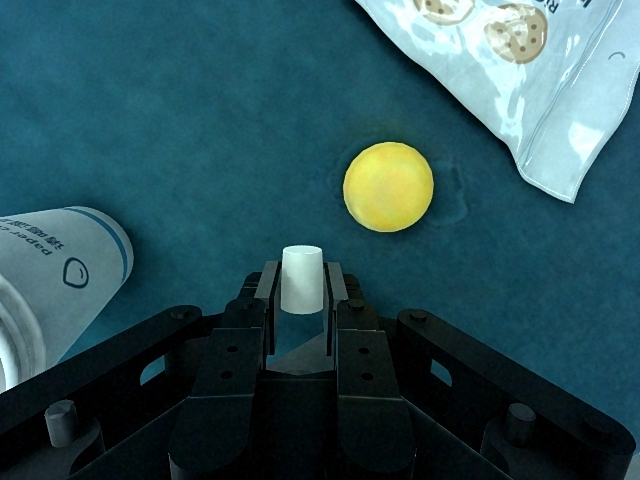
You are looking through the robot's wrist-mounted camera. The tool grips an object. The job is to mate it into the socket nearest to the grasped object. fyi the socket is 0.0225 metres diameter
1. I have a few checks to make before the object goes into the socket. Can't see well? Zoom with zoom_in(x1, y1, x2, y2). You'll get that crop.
zoom_in(210, 200, 470, 460)
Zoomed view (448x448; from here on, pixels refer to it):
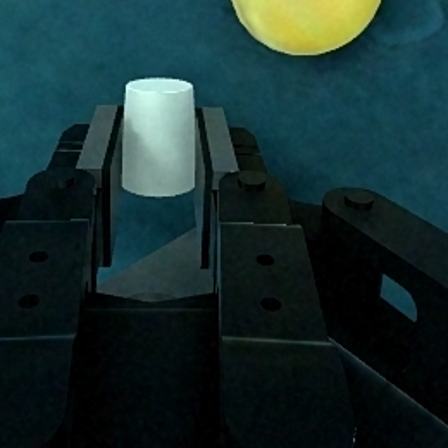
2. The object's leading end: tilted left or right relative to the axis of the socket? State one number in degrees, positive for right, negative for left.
8.8
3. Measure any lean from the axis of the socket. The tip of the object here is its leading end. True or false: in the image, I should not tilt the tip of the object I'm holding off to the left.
False
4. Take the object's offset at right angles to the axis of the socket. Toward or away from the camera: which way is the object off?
Away from the camera
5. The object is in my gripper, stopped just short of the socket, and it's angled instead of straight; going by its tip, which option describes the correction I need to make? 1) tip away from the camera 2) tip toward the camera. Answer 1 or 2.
1
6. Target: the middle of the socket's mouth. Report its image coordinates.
(157,322)
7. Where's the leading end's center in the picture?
(158,182)
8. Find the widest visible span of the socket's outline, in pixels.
94 px
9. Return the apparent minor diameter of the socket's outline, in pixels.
63 px
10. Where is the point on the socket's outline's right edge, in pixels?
(203,330)
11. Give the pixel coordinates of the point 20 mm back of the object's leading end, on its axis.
(159,102)
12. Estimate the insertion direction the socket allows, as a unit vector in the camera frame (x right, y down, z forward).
[-0.17, 0.94, 0.28]
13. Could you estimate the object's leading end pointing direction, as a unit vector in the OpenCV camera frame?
[-0.02, 0.98, 0.19]
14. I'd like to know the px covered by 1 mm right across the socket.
4.2
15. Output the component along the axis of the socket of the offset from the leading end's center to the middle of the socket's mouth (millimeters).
30.3 mm
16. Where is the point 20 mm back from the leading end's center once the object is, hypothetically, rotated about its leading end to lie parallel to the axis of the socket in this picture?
(171,106)
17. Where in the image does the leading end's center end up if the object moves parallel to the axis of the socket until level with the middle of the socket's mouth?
(140,287)
